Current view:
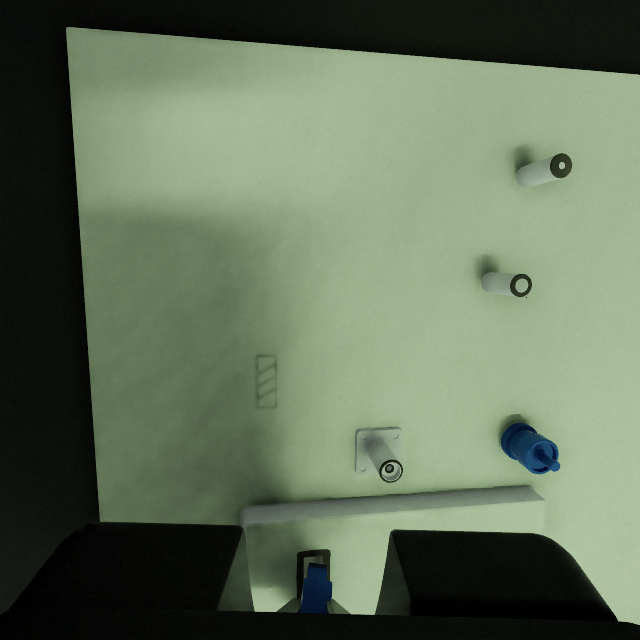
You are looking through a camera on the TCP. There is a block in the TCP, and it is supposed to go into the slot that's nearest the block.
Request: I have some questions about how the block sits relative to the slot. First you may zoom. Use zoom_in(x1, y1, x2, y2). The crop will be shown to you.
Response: zoom_in(270, 530, 370, 630)
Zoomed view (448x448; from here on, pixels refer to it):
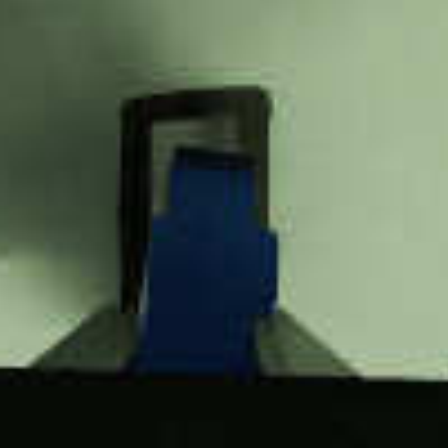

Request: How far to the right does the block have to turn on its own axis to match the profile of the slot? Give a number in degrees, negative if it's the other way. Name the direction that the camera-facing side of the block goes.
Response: -7.7

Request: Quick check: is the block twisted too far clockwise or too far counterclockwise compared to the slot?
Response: clockwise

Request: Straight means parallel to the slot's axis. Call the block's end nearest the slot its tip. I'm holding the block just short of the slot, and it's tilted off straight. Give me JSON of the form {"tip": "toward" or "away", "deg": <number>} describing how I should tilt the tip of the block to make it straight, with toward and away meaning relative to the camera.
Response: {"tip": "toward", "deg": 2.7}

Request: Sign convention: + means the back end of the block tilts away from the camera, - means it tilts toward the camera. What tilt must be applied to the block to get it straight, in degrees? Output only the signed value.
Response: +2.7
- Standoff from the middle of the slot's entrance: 3 mm
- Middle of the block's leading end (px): (199, 255)
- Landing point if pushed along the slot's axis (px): (194, 225)

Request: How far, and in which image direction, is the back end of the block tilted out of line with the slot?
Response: 8.5° to the left

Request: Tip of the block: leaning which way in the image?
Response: Right
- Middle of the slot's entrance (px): (195, 226)

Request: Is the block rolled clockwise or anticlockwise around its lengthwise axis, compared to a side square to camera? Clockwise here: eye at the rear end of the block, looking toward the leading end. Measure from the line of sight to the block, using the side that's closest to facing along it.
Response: Clockwise
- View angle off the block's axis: 39.4°
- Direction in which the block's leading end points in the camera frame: [0.01, -0.12, 0.99]
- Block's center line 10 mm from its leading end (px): (195, 355)

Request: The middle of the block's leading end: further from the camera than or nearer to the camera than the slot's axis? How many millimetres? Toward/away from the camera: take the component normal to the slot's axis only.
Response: 0 mm
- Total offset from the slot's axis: 0 mm
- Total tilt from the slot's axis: 8.9°
